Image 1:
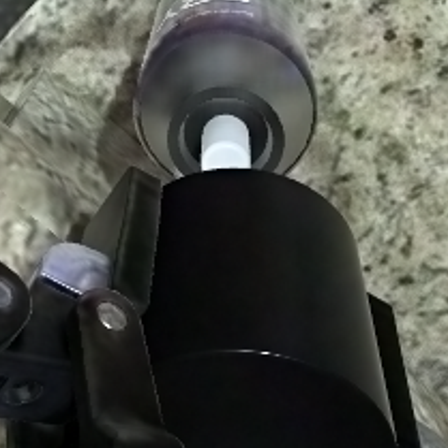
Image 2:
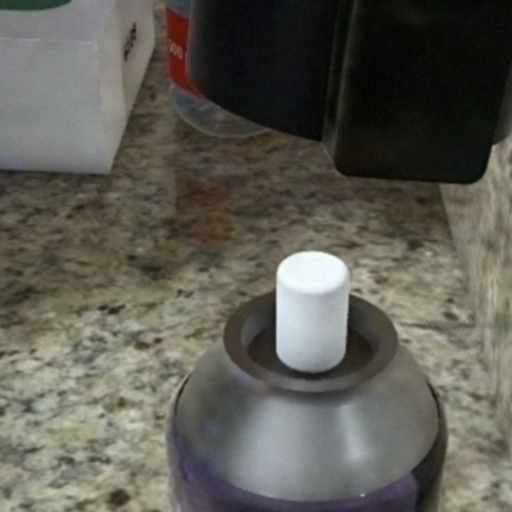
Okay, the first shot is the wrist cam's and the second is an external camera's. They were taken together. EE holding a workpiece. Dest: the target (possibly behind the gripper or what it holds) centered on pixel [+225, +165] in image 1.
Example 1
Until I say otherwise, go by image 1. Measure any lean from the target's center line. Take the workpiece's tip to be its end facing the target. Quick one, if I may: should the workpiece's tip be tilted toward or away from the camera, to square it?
Away

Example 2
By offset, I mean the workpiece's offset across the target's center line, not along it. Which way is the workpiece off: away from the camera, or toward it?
away

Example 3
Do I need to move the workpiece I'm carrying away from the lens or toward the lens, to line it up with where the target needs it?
I need to move it toward the lens.

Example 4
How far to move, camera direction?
9.7 mm toward the camera.

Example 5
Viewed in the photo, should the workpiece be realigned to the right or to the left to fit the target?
Left

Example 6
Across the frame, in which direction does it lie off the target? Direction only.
right

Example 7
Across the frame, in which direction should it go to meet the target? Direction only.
left
